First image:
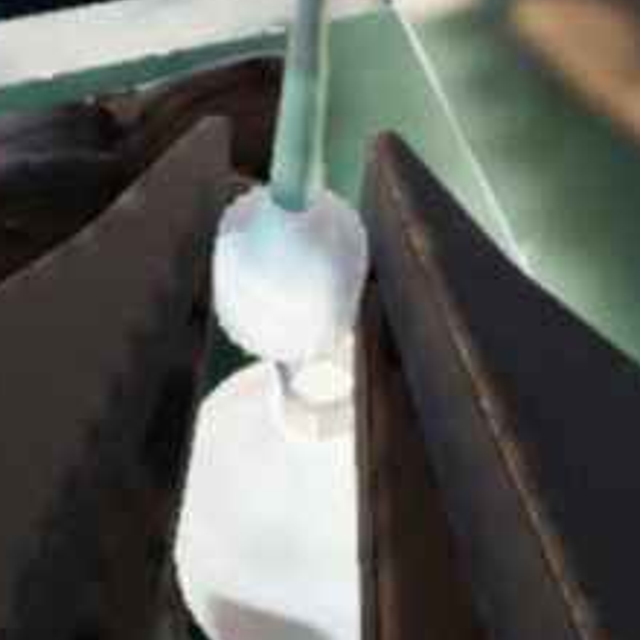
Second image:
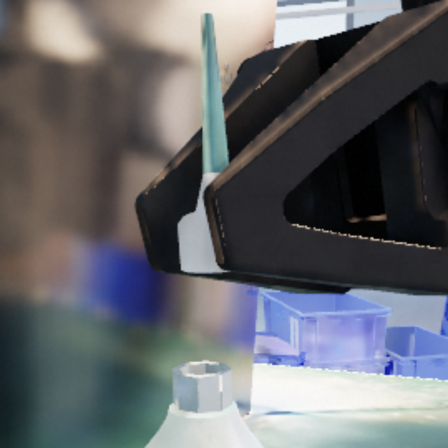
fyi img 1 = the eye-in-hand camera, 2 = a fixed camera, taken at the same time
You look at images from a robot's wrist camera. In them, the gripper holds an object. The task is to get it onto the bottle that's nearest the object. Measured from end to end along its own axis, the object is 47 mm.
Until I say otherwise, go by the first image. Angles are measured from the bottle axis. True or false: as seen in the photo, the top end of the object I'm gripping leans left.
False
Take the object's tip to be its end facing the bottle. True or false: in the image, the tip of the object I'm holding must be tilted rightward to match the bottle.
True
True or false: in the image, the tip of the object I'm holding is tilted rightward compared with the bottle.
False
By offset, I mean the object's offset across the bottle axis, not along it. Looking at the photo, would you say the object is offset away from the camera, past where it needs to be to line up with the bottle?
No
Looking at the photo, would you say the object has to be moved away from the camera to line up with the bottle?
Yes
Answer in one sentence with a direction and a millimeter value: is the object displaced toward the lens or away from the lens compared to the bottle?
It is displaced 2.2 mm toward the lens.
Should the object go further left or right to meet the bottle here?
right
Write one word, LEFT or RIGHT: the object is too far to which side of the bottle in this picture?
LEFT
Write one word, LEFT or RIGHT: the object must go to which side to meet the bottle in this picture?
RIGHT
